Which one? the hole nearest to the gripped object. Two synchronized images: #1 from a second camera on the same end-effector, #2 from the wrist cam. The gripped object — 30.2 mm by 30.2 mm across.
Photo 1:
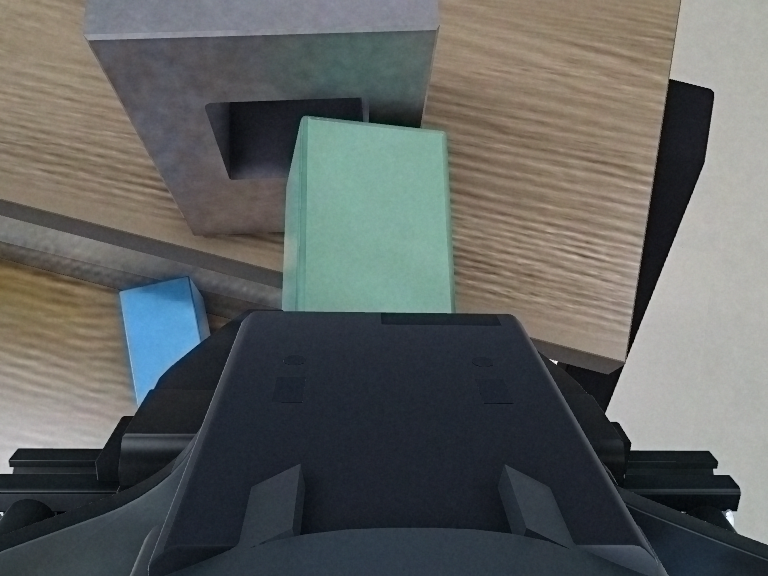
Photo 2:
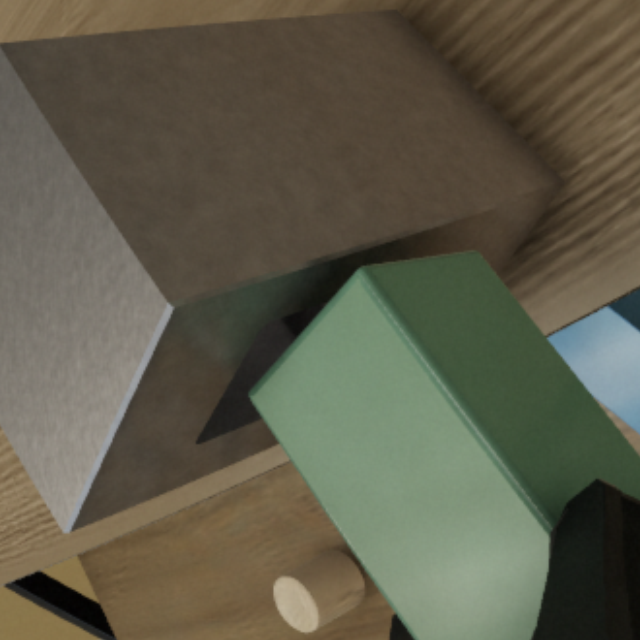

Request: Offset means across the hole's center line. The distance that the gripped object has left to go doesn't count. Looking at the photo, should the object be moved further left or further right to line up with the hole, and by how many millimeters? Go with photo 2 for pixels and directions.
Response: Further left, 10.9 mm
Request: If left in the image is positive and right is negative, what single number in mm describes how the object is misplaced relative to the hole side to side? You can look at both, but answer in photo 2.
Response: -10.9 mm
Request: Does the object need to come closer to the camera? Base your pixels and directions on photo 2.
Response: No.
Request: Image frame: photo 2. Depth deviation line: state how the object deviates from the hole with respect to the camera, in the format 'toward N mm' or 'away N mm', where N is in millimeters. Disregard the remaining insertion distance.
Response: toward 10.0 mm
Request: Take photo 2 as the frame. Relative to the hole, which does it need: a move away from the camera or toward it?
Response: away
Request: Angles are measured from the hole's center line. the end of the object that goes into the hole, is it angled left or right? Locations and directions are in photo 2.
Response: right
